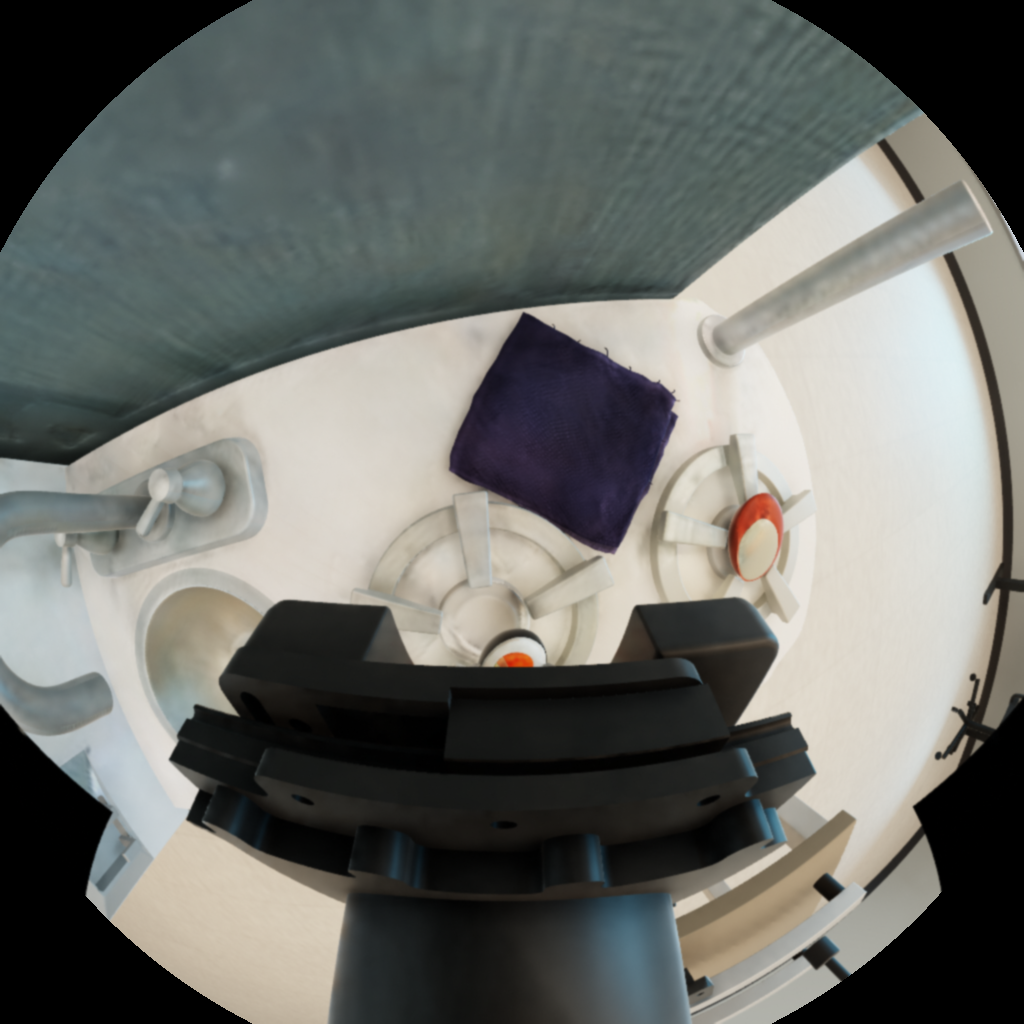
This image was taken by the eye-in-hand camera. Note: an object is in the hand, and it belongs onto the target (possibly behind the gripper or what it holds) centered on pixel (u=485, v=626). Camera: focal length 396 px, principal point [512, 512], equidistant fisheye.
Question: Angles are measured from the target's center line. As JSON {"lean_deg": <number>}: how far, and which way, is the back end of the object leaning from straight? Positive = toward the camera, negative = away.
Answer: {"lean_deg": 10}
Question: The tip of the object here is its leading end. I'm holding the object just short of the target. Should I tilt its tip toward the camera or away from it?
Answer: Toward the camera.
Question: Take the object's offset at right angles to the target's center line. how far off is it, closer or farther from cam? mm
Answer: farther, 11 mm
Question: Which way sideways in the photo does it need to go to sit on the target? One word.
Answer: left
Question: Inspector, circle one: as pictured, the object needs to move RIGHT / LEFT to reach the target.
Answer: Left
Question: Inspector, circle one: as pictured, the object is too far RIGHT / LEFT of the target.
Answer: Right
